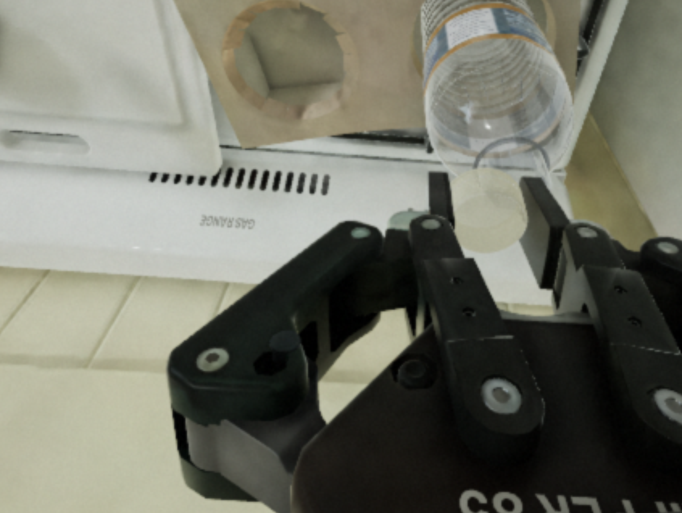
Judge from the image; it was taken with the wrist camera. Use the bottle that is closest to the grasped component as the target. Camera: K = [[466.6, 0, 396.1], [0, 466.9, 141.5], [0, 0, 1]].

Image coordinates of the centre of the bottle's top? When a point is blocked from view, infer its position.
(516, 188)
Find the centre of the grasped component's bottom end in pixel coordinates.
(482, 200)
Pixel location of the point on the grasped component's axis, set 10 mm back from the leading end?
(486, 218)
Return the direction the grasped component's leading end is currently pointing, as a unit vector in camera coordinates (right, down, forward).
[0.04, -0.49, 0.87]
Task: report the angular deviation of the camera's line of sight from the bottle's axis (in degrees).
43°
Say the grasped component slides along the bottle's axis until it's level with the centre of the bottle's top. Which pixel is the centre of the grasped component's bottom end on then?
(481, 193)
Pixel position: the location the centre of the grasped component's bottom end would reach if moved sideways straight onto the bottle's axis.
(517, 195)
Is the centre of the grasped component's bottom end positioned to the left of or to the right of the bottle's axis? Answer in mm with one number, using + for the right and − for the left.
-12.3
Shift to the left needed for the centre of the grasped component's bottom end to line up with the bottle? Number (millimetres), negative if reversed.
-12.3
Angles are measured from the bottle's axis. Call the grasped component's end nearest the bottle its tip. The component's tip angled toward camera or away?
away
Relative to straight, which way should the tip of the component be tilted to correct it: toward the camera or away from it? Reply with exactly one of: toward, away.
toward
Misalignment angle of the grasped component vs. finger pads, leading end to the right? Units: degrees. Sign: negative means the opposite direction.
0
